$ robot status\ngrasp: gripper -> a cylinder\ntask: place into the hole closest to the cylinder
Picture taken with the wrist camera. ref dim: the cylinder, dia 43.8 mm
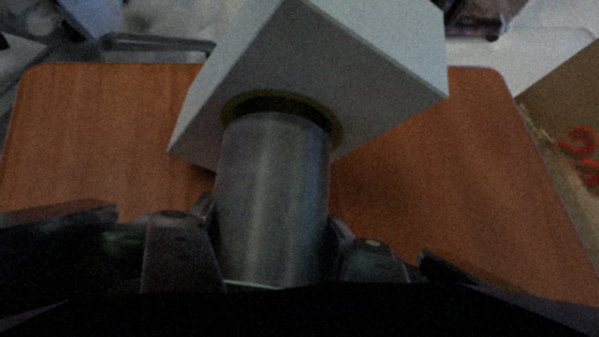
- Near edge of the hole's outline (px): x=287, y=97
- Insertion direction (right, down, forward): [0.14, -0.87, 0.48]
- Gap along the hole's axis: 9 mm
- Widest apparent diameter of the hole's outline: 105 px
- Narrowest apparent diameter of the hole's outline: 59 px
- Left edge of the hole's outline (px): x=229, y=119
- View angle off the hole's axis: 56 deg
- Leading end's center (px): x=277, y=143
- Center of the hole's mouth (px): x=281, y=130
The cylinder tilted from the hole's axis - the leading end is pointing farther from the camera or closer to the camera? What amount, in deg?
0 deg
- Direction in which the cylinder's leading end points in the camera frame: [0.08, -0.88, 0.47]
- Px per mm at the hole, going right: 2.3
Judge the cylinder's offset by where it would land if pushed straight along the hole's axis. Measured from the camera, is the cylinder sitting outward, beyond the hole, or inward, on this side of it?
Inward
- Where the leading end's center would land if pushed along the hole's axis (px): x=281, y=126
